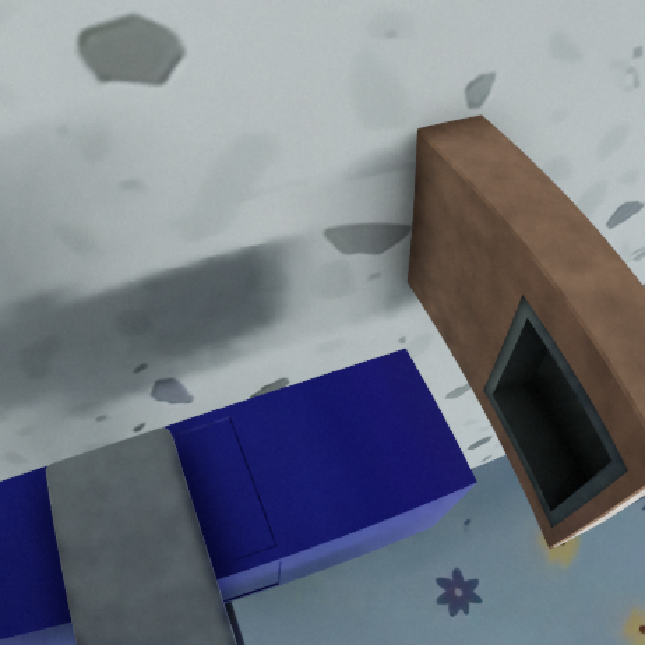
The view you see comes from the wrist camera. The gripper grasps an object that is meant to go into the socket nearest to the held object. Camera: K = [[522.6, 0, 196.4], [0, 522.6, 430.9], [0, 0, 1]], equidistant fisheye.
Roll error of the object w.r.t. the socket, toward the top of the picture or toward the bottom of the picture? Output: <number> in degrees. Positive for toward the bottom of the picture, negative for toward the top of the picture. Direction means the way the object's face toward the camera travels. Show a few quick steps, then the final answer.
Across its leading end, its midline runs from [392, 386] to [452, 507]
Matched to the socket, that would run from [391, 387] to [452, 507]
So it's rolled about 1° toward the bottom of the picture
Answer: +1
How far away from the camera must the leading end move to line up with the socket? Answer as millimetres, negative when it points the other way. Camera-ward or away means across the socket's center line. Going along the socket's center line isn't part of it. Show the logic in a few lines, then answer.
Leading end at [421, 444], socket at [543, 422]
Gap along the axis ≈ 27.9 mm
Pushed straight in, it lands at [528, 400]
Its miss has a component of 6.7 px further from the camera
Scale that way ≈ 2.09 px/mm
Offset = 6.7 / 2.09 = 3.2 mm
Answer: -3.2
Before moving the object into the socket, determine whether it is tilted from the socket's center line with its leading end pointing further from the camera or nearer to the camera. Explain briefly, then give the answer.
If it were straight, the object would be seen about 74° from end-on
It's seen about 67° from end-on
Its rear end leans 74 - 67 = 7° nearer to the camera, so its leading end points further from the camera
Answer: Further
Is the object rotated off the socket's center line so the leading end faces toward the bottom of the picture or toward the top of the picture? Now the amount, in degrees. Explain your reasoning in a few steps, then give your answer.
Leading end at [421, 444]
50 mm back along its center line: [194, 524]
If it were straight, that would be at [198, 525]
The difference has a component of 1.3 px toward the top of the picture
At about 4.89 px/mm, that's 1.3 / 4.89 = 0.3 mm
Its rear end leans asin(0.3 / 50) = 0° that way
Answer: 0 deg
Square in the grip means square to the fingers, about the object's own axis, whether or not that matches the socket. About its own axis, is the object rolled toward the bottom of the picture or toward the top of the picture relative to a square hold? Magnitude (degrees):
Down, 1 deg
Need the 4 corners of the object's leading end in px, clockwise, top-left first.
[405, 348], [477, 482], [432, 527], [380, 417]
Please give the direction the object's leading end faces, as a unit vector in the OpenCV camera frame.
[0.95, -0.31, 0.00]
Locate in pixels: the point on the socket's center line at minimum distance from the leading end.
[435, 468]
